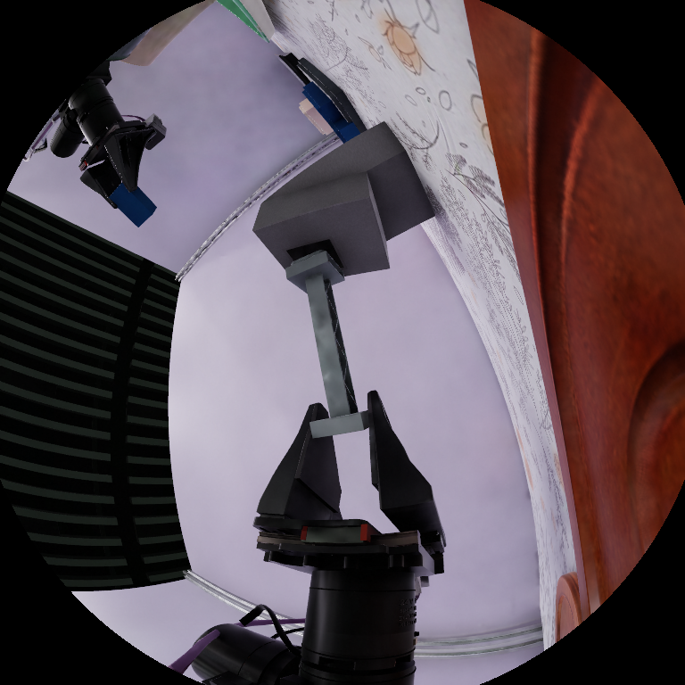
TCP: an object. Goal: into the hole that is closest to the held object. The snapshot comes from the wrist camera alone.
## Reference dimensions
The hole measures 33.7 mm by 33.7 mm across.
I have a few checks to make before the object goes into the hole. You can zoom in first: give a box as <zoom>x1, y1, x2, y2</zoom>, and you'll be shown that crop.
<zoom>200, 180, 450, 430</zoom>
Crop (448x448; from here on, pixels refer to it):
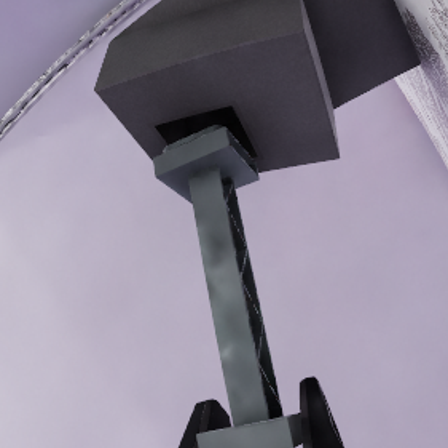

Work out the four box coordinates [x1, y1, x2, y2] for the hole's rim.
[154, 105, 258, 171]

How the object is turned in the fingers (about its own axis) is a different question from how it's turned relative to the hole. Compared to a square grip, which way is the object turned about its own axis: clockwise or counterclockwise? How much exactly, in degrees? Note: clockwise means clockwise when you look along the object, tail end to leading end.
Counterclockwise, 2°

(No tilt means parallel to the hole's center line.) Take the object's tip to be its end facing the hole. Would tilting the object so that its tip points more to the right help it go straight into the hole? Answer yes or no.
yes

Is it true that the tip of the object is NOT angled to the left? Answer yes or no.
no

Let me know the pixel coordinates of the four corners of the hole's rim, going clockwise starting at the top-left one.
[154, 126], [231, 105], [258, 157], [188, 171]

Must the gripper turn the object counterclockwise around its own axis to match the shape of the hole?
No

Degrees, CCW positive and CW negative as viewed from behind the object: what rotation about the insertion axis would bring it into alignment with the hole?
-4°

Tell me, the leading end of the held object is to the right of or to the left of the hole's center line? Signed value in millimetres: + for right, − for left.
-1

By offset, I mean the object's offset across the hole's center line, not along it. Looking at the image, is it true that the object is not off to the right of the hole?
Yes

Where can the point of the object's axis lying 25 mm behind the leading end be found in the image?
[214, 202]

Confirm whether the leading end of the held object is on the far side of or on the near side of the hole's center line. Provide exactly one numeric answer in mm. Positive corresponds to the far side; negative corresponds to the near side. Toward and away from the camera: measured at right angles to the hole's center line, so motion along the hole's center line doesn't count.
0

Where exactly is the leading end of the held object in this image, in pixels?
[204, 150]

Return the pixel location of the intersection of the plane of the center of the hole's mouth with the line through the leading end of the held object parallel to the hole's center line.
[205, 140]

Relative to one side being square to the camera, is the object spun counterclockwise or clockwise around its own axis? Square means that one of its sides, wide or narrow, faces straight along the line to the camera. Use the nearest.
Counterclockwise

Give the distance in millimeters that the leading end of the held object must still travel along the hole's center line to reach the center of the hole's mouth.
5 mm

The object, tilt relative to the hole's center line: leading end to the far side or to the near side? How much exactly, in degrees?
Near side, 4°

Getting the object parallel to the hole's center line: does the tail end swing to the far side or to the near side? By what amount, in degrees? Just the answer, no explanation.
Near side, 4°

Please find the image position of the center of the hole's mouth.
[207, 141]
